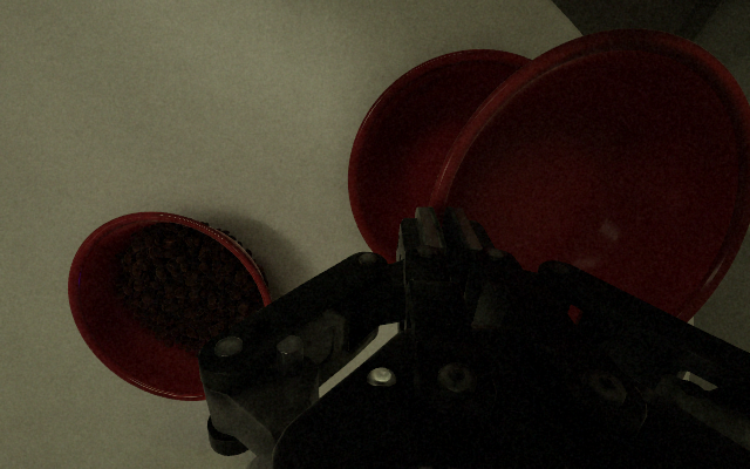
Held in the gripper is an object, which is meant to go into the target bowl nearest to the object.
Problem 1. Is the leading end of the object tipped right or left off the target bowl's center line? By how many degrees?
Left, 14°
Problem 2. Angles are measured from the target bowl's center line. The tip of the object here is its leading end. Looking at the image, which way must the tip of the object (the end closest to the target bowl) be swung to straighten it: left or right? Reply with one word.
right
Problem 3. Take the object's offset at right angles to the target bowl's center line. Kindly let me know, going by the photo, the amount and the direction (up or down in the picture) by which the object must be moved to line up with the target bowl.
Up, 2 mm
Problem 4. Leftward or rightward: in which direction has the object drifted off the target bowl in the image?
Rightward
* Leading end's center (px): (531, 200)
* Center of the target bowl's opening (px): (470, 184)
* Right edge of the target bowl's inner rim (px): (591, 185)
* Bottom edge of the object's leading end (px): (521, 272)
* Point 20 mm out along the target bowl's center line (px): (476, 190)
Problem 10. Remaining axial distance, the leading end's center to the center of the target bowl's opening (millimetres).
Unclear when looking along the axis: about 17 to 45 mm. A look from the side would settle it.
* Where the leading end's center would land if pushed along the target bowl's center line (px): (515, 188)
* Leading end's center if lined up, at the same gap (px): (480, 195)
